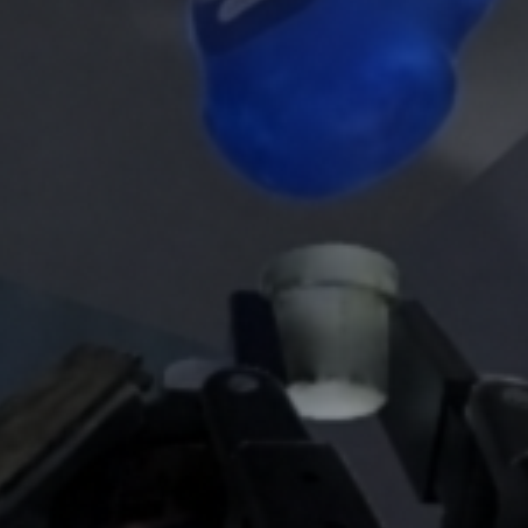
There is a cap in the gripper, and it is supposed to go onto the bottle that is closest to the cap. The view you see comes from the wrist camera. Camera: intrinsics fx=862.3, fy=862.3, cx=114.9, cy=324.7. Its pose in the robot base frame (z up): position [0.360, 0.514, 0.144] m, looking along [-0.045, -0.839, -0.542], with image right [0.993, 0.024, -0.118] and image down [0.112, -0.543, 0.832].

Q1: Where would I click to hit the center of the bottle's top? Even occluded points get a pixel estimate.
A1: (336, 168)

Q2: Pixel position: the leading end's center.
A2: (326, 277)

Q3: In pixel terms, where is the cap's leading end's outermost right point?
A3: (397, 274)

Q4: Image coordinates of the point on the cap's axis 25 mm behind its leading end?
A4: (330, 402)

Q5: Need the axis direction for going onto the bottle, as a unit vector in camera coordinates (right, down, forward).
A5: [0.12, -0.83, 0.54]

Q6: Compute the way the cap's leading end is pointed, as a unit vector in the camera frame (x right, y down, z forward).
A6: [0.08, -0.90, 0.43]

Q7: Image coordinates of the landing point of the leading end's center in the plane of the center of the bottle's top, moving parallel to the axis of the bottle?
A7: (324, 167)

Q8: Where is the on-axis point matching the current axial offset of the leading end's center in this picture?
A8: (339, 278)

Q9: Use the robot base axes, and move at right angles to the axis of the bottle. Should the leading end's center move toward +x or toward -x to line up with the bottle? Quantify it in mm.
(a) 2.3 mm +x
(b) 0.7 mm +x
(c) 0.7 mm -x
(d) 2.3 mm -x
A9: a

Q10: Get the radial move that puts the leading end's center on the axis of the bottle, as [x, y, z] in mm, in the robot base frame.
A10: [2.3, 0.3, 0.0]

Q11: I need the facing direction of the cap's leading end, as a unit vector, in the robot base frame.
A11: [-0.04, 0.13, -0.99]

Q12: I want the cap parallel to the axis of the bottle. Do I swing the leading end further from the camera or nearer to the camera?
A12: further
